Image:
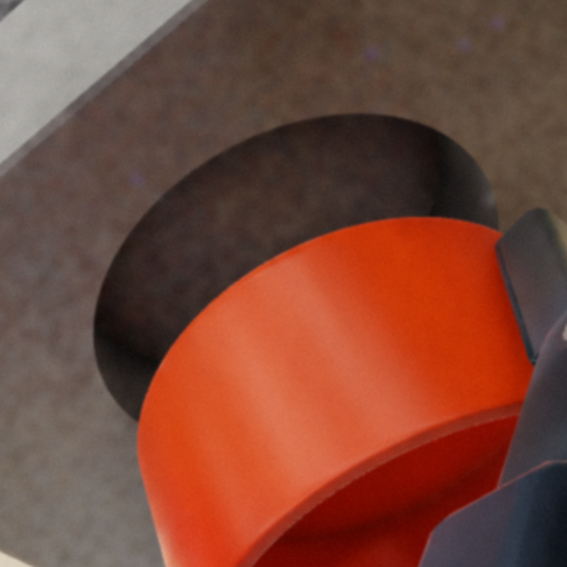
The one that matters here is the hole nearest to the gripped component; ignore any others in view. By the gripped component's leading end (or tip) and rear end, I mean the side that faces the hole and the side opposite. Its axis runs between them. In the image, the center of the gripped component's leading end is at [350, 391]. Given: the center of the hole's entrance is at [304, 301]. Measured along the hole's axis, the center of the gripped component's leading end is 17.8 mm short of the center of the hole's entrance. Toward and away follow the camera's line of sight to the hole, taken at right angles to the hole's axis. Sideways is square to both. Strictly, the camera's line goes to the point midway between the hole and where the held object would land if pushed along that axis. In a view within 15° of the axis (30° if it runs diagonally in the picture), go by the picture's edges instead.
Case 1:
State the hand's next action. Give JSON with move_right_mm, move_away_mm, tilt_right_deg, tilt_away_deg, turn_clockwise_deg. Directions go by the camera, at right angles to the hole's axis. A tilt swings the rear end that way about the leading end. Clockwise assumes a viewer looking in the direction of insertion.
{"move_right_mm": 0.4, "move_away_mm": -0.9, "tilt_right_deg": 1, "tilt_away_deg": 1, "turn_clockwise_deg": 0}
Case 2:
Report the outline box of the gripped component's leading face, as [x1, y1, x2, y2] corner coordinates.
[137, 209, 549, 534]
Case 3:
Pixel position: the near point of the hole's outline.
[221, 151]
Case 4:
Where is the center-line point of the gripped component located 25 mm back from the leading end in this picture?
[426, 535]
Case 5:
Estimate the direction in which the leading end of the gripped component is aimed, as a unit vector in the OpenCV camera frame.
[-0.30, -0.67, 0.68]
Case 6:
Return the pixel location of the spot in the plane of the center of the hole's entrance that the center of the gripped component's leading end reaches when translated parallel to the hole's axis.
[303, 306]
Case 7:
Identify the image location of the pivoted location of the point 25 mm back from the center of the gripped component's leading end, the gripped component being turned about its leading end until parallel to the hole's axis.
[430, 535]
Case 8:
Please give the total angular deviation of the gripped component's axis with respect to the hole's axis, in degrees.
1.5 deg
